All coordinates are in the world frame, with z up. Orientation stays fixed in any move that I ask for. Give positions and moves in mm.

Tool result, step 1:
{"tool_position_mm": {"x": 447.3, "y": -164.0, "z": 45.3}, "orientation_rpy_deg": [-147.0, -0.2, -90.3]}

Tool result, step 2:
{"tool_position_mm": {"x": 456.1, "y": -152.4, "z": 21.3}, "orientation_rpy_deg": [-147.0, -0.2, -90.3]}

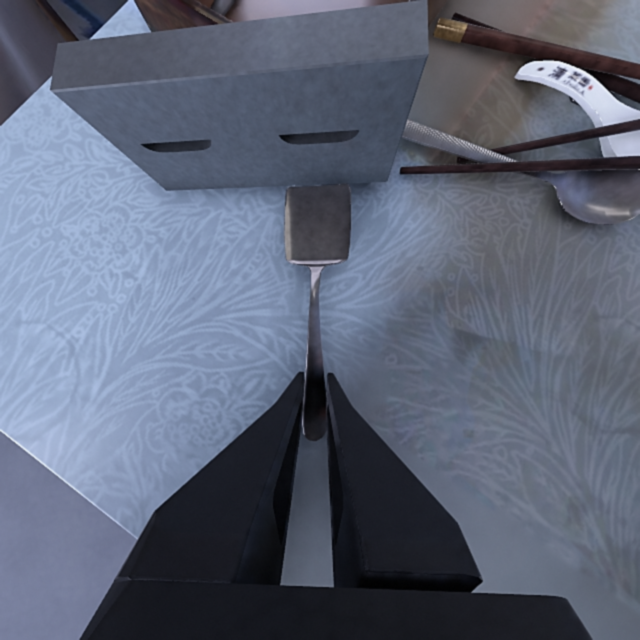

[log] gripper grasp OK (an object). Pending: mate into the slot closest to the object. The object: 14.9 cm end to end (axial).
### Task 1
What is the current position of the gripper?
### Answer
{"x": 456.1, "y": -152.4, "z": 21.3}

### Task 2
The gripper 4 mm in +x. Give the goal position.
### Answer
{"x": 460.1, "y": -152.4, "z": 21.3}
